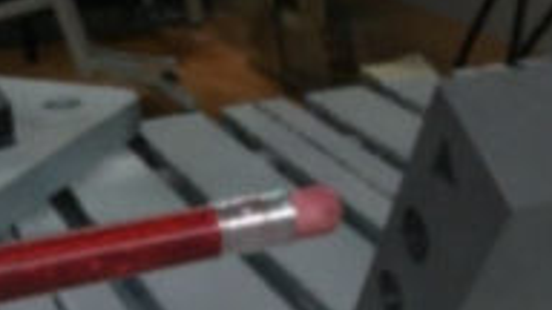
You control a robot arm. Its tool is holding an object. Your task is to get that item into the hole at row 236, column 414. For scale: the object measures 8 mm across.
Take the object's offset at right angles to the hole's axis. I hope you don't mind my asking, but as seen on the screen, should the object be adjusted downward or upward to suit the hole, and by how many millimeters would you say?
Downward, 6.5 mm

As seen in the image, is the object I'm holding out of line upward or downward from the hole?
upward

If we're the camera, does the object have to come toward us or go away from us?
toward us

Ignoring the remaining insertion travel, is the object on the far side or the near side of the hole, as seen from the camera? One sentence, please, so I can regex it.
It is on the far side.

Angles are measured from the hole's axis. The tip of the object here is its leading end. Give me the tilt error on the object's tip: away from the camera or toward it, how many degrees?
Away from the camera, 6.8°

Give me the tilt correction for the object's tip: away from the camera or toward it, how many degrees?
Toward the camera, 6.8°

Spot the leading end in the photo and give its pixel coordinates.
(331, 208)

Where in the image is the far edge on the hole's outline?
(402, 237)

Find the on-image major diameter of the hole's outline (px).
58 px

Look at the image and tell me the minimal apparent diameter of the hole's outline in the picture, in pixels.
25 px

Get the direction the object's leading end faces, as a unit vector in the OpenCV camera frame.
[0.84, -0.21, 0.50]

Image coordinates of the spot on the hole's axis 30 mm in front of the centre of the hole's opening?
(223, 275)

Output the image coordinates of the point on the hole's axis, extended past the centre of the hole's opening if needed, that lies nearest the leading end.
(349, 249)

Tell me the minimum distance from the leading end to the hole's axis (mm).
7.4 mm
